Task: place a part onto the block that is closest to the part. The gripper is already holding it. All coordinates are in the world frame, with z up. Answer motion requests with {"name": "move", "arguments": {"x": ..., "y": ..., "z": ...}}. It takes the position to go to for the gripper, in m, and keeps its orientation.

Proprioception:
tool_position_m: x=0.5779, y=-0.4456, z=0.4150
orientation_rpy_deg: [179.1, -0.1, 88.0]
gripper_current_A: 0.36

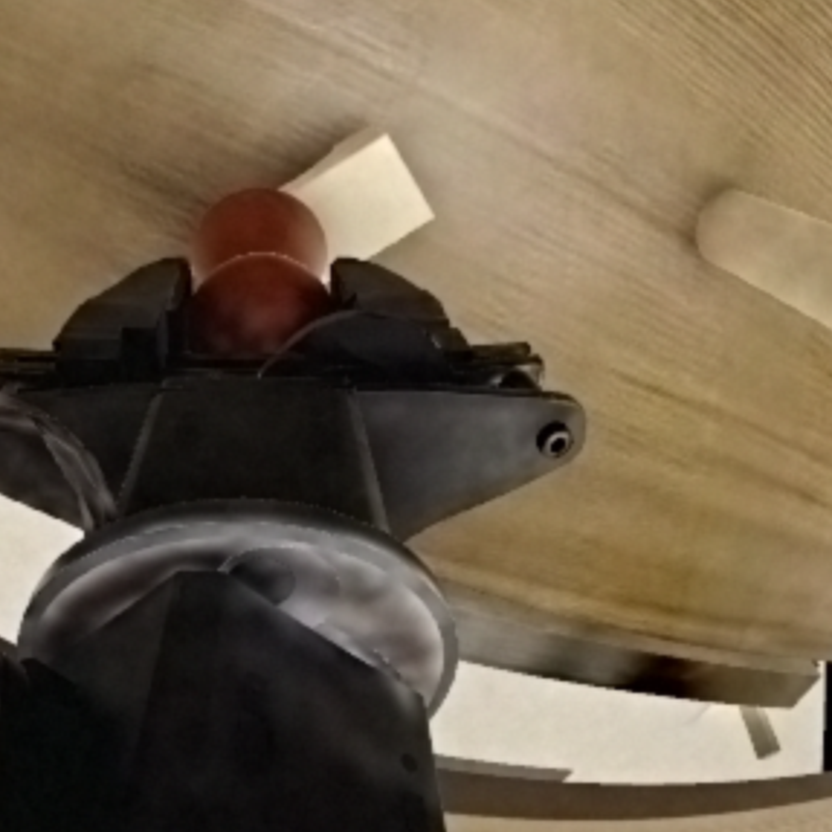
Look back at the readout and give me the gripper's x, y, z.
x=0.5779, y=-0.4456, z=0.4150

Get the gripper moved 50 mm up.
{"name": "move", "arguments": {"x": 0.5779, "y": -0.4456, "z": 0.4650}}

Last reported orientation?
[179.1, -0.1, 88.0]
